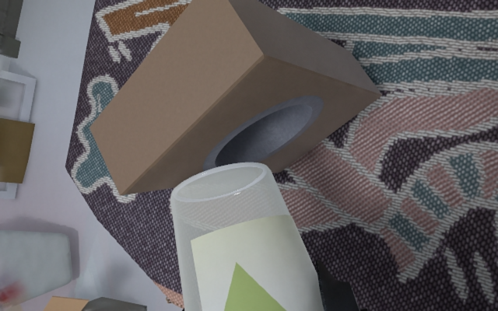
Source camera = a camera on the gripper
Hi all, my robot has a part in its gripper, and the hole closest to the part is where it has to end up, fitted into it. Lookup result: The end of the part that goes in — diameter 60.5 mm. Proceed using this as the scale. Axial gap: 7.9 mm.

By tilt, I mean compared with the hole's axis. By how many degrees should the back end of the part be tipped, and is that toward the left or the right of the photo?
11°, toward the right.

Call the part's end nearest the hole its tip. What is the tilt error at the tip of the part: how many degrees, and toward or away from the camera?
3° away from the camera

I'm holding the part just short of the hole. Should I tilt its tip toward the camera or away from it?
Toward the camera.

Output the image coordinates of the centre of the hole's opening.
[264, 139]

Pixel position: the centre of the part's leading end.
[218, 181]

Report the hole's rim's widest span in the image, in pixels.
112

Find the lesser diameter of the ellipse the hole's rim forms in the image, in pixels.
34

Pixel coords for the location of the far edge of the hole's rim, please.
[268, 153]

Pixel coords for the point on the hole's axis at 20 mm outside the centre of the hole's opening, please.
[282, 169]

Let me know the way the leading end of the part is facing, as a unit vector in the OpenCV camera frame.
[-0.30, -0.89, 0.34]

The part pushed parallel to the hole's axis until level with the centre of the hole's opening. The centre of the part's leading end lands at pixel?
[212, 169]
